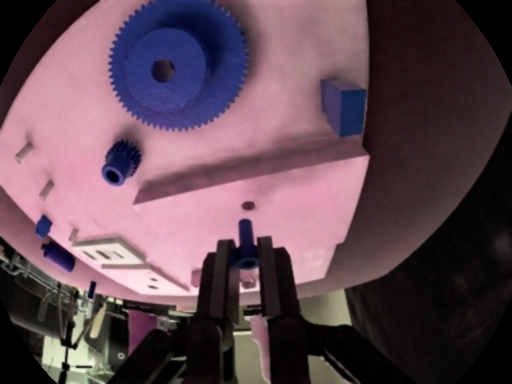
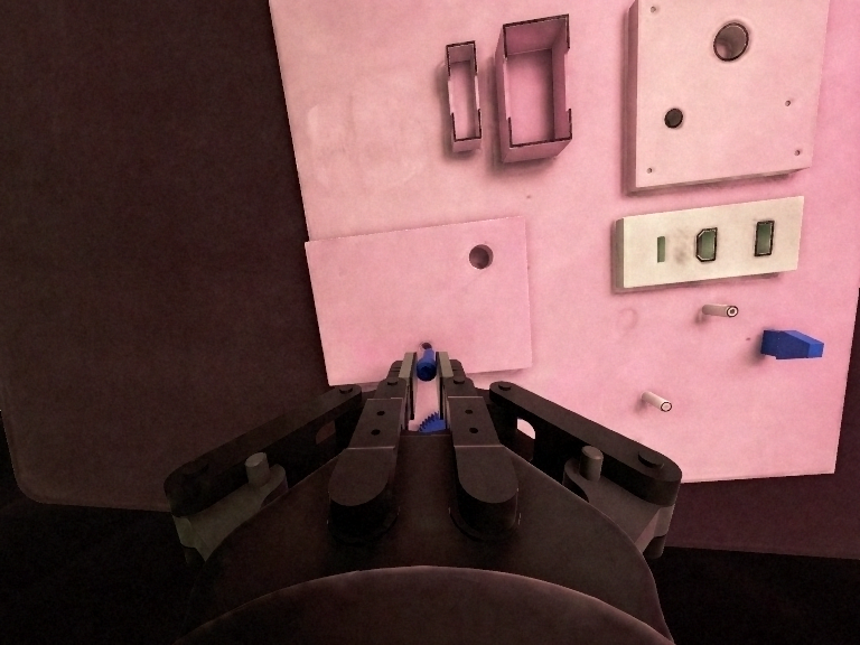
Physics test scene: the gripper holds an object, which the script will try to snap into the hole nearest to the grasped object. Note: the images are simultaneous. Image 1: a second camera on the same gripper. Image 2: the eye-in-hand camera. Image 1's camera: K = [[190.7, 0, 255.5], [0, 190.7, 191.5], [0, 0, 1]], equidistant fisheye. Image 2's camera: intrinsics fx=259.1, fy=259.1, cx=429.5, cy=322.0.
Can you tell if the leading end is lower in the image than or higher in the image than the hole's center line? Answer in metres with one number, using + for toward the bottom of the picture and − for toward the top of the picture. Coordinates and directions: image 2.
0.0005

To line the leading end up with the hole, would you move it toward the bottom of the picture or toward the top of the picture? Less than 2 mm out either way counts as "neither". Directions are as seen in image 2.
neither

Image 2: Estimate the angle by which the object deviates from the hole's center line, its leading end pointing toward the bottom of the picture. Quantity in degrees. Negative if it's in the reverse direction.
-7

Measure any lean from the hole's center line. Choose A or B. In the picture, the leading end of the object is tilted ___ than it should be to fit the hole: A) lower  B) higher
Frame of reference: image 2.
B

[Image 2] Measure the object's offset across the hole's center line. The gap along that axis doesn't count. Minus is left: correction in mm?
-2.7 mm

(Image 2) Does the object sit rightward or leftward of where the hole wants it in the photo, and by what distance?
Rightward, 2.7 mm
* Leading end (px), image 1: (245, 222)
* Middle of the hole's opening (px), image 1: (248, 206)
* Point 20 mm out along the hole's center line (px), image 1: (250, 234)
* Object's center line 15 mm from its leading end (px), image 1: (246, 244)
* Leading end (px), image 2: (429, 353)
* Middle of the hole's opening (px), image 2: (426, 348)
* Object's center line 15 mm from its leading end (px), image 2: (427, 363)
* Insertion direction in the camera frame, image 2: [0.04, -0.15, 0.99]
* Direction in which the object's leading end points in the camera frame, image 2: [0.06, -0.27, 0.96]
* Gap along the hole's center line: 0.0122 m
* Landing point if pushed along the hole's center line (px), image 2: (429, 349)
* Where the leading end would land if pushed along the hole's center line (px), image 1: (244, 206)
